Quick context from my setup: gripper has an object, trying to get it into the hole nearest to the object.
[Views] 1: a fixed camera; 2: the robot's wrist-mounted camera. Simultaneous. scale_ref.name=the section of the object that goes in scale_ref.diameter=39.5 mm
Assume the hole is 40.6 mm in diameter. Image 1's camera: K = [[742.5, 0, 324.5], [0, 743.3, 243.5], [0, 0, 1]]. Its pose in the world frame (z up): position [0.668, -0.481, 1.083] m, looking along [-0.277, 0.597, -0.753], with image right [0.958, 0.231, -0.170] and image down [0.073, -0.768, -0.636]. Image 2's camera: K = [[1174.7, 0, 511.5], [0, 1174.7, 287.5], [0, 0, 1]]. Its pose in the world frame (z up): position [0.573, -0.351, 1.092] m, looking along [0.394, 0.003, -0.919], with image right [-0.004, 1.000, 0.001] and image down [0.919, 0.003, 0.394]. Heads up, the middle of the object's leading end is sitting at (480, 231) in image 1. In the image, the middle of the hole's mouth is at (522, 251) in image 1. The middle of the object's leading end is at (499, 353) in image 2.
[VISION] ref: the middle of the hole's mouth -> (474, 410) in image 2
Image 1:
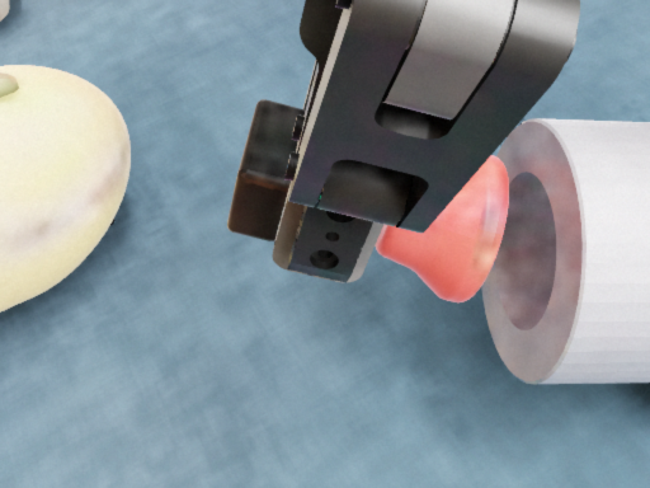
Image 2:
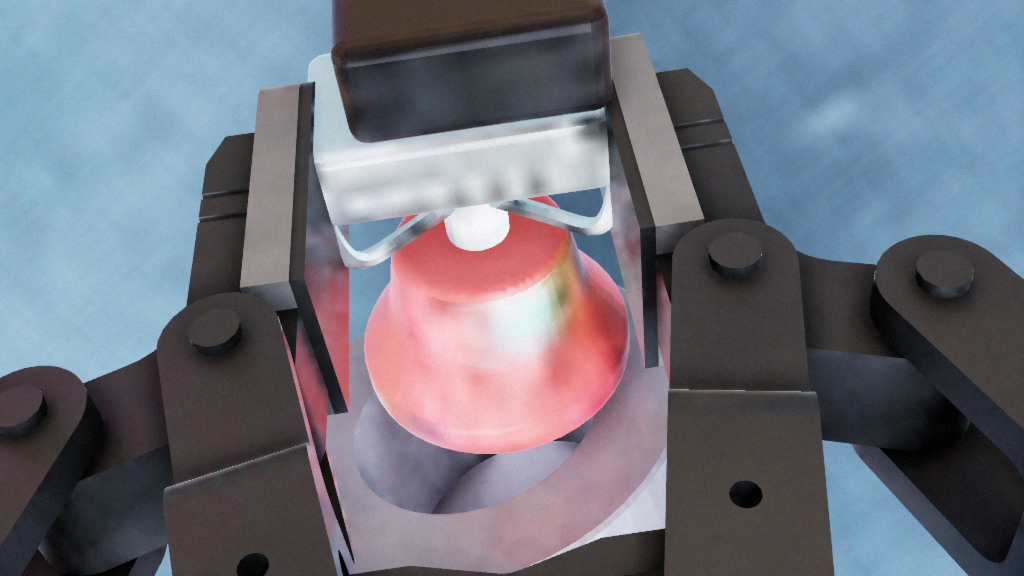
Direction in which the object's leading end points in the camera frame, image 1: [0.97, 0.23, 0.11]
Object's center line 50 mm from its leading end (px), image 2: (454, 88)
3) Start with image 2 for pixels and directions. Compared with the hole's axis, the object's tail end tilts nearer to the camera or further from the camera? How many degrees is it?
Nearer, 10°
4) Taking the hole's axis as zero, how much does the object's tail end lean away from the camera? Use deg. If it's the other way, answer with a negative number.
-10
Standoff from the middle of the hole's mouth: 9.4 mm
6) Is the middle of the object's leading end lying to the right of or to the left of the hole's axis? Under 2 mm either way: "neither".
Right
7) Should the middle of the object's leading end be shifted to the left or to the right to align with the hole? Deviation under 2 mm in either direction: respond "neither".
Left
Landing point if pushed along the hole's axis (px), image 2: (517, 395)
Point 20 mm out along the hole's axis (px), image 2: (432, 318)
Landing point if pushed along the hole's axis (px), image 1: (515, 231)
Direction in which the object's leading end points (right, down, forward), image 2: [0.10, 0.69, 0.72]
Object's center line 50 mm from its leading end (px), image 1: (296, 185)
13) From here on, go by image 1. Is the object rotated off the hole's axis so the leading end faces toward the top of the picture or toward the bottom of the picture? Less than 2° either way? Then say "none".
Down
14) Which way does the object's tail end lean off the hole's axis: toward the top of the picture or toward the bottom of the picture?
Up
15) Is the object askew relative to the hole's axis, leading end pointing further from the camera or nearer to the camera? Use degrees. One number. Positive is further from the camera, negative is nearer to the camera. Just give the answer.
-1
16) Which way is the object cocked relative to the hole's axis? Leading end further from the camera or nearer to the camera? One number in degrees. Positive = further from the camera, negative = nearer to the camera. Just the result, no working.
-1
